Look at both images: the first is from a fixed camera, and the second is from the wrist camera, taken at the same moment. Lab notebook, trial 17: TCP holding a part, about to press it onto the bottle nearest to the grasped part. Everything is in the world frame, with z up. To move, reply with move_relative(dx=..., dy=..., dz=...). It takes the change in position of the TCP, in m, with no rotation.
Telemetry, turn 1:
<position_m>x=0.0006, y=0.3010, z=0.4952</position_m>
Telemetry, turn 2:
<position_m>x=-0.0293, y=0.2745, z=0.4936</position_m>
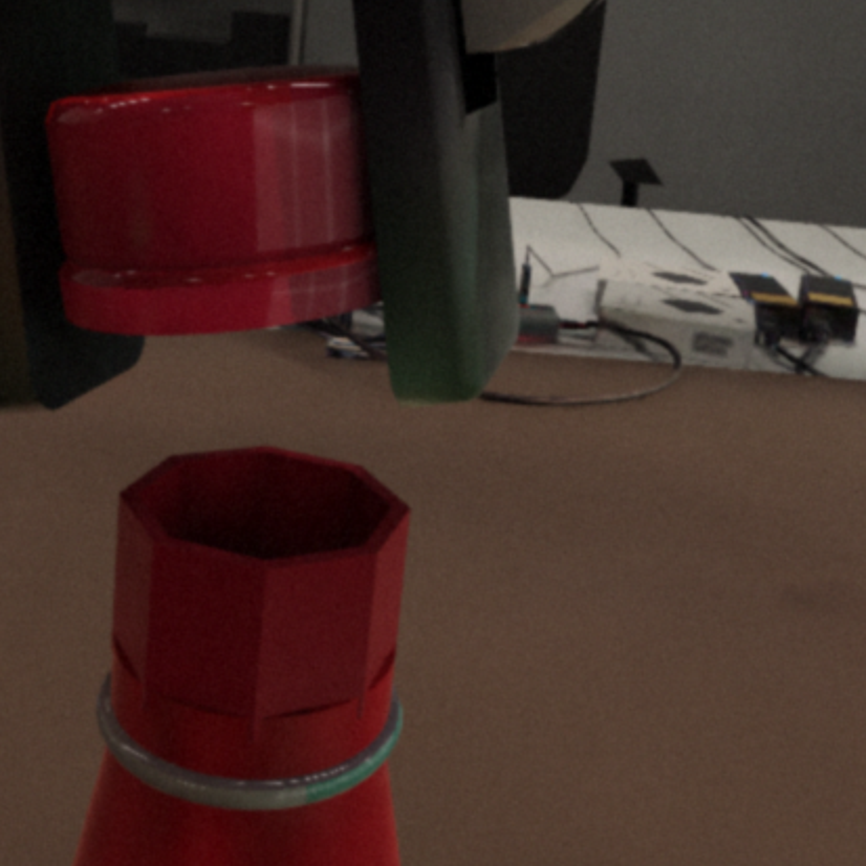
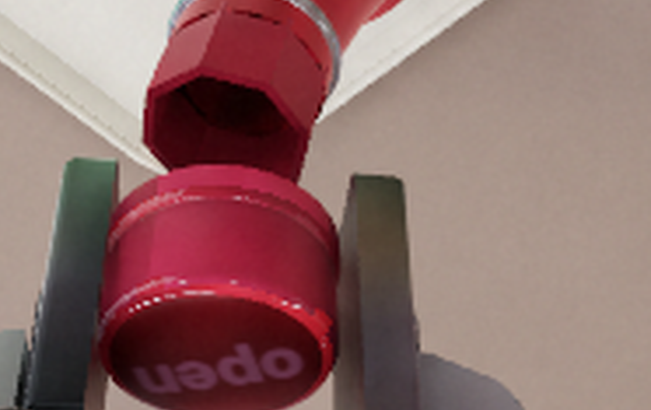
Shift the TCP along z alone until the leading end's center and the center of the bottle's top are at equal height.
move_relative(dx=0.0000, dy=0.0000, dz=-0.0170)
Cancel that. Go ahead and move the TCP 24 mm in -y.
move_relative(dx=0.0000, dy=-0.0240, dz=0.0000)
